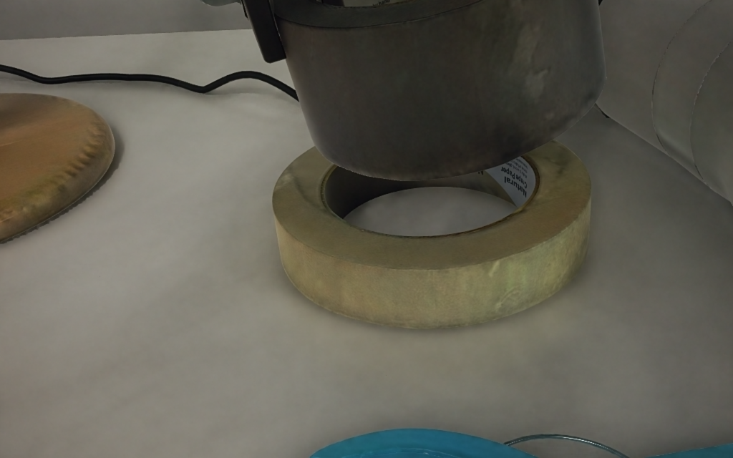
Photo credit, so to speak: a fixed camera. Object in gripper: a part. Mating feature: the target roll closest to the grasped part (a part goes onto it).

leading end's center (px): (454, 97)
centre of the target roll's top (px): (428, 180)
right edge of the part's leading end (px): (607, 65)
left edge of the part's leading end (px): (311, 127)
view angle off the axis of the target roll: 62°
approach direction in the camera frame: [0.08, 0.86, 0.51]
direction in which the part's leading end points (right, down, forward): [0.25, 0.79, 0.55]
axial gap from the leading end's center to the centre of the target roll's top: 34 mm
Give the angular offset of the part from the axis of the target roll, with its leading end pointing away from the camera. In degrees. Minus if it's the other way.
4
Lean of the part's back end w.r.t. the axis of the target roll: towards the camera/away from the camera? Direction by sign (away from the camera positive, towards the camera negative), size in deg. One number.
-4
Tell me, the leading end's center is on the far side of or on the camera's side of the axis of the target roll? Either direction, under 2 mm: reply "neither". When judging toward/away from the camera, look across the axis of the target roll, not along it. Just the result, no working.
camera's side
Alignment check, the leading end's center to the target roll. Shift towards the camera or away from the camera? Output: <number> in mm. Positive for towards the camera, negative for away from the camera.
-4
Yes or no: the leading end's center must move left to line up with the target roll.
yes
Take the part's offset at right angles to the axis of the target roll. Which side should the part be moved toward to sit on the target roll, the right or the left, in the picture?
left
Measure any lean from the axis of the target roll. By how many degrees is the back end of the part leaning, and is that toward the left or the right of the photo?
10°, toward the left.
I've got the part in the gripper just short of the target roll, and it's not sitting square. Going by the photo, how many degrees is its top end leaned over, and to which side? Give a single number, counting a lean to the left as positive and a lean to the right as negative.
10°
